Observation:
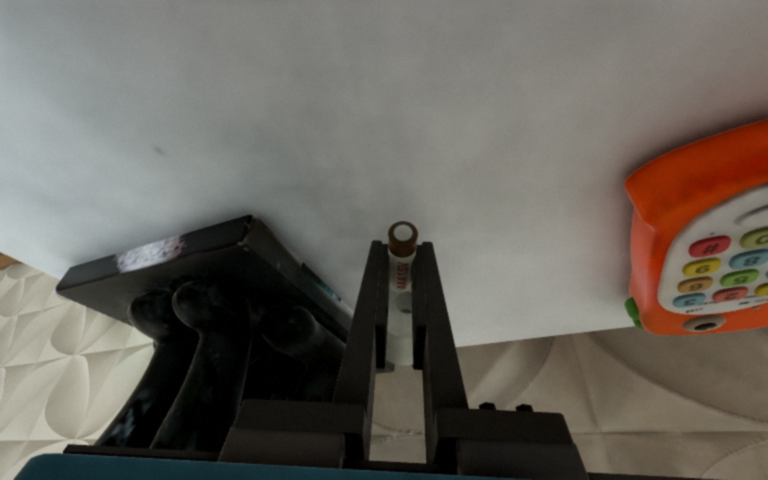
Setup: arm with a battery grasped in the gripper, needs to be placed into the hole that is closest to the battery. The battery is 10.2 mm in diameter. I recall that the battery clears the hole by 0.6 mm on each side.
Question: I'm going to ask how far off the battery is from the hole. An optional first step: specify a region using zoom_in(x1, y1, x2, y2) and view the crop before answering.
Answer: zoom_in(360, 200, 480, 320)
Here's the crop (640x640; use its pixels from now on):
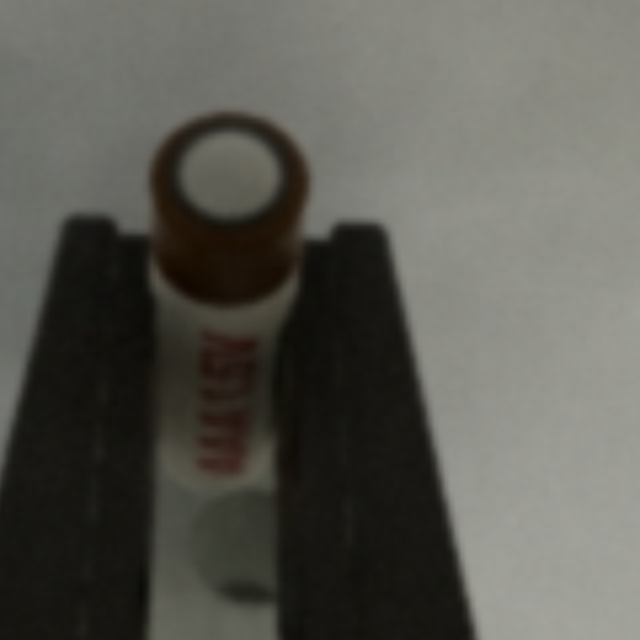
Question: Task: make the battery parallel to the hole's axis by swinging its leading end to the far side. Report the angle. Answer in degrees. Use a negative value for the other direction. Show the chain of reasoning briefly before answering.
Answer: If it were straight, the battery would be seen about 31° from end-on
It's seen about 23° from end-on
Its tail end leans 31 - 23 = 8° to the near side, so its leading end points to the far side
So: -8
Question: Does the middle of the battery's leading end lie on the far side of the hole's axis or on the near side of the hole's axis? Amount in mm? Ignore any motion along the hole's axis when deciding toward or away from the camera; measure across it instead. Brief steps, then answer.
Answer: Leading end at (214,436), hole at (252,545)
Gap along the axis ≈ 11.6 mm
Pushed straight in, it lands at (209,505)
Its miss has a component of 34.7 px to the far side
Scale that way ≈ 10.13 px/mm
Offset = 34.7 / 10.13 = 3.4 mm
So: Far side, 3.4 mm
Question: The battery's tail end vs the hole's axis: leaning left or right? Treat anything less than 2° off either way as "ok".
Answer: ok
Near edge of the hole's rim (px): (247,604)
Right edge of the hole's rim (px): (317,552)
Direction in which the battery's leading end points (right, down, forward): [0.02, 0.49, 0.87]
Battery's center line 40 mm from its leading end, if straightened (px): (240,123)
